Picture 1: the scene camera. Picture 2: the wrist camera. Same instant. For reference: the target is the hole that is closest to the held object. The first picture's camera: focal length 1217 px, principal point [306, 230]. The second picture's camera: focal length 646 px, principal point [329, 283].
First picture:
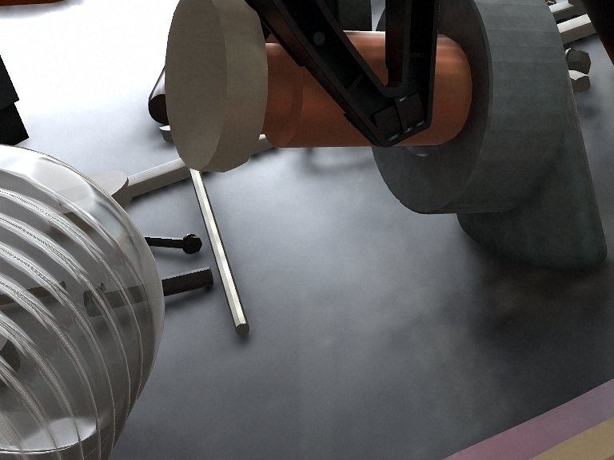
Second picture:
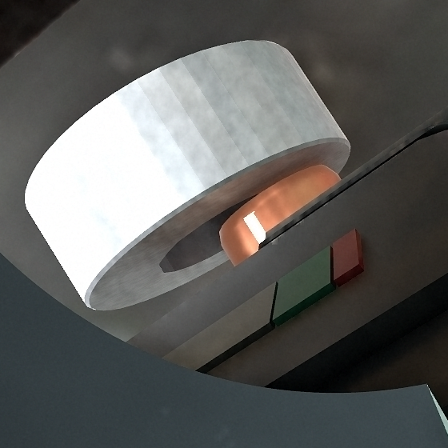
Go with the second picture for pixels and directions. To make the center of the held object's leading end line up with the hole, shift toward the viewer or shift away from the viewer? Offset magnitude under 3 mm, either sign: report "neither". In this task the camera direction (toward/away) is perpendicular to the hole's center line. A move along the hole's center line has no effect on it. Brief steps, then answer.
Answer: The second picture: leading end at [273, 201], hole at [226, 231]
The first picture: leading end at [444, 89], hole at [421, 93]
Let g be the gap along the axis, d the offset away from the second picture's camera, and s the offset to the right in the second picture
s ≈ 10.9 mm
In the second picture it looks -0.1 mm out along the axis: 0.98 g + 0.21 d - 0.01 s = -0.1
In the first picture it looks -0.9 mm across the axis (down is positive): 0.94 d + 0.33 s = -0.9
Solving: g = 1.0 mm, d = -4.8 mm
Final answer: Away
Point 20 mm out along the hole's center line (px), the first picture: [349, 92]
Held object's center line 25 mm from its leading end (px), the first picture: [349, 89]
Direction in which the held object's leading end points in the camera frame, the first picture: [0.91, -0.04, 0.42]
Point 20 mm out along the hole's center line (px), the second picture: [280, 316]
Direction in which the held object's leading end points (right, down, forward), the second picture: [-0.54, -0.84, 0.05]
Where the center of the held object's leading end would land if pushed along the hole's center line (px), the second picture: [270, 196]
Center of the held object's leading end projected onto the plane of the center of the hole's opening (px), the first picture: [448, 89]
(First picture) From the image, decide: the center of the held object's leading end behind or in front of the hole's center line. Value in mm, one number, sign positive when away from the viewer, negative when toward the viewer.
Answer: -11.8
